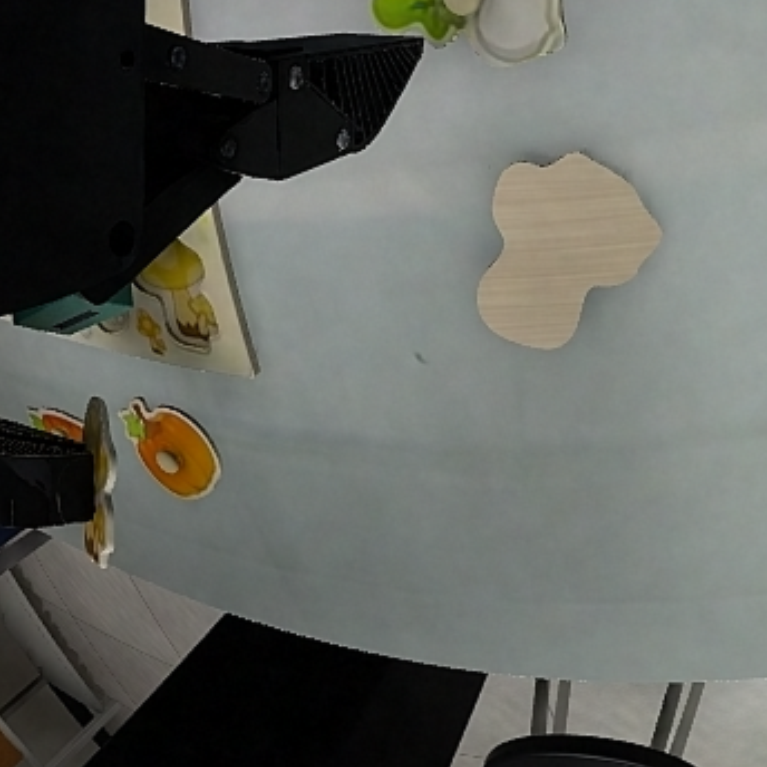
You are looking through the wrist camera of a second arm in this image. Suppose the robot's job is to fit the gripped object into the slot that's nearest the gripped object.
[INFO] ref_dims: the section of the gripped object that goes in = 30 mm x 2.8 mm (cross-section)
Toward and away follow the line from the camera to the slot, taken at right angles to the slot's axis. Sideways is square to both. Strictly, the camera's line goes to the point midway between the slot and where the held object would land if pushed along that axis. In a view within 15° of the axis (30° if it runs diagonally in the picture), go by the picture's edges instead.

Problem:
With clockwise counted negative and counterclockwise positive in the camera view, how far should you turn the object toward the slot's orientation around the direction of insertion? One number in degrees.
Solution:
-12°

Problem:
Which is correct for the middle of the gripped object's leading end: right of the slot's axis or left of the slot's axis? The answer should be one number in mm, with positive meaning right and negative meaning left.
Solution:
4.4

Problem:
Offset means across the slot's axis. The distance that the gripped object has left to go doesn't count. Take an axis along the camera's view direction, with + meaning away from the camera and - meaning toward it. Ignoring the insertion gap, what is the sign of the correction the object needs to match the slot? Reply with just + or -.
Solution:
-

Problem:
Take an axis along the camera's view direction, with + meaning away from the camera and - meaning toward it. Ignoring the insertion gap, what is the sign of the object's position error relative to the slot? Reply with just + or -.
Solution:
+

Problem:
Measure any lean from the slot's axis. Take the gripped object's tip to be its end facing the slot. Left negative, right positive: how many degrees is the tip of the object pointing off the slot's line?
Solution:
8°

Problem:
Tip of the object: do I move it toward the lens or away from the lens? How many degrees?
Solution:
Toward the lens, 13°
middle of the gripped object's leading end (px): x=94, y=398
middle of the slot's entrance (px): x=75, y=320
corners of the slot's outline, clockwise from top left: x=51, y=327, x=88, y=310, x=100, y=312, x=63, y=329
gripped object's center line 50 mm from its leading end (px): x=99, y=521
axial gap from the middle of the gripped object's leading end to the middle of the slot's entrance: 28.4 mm
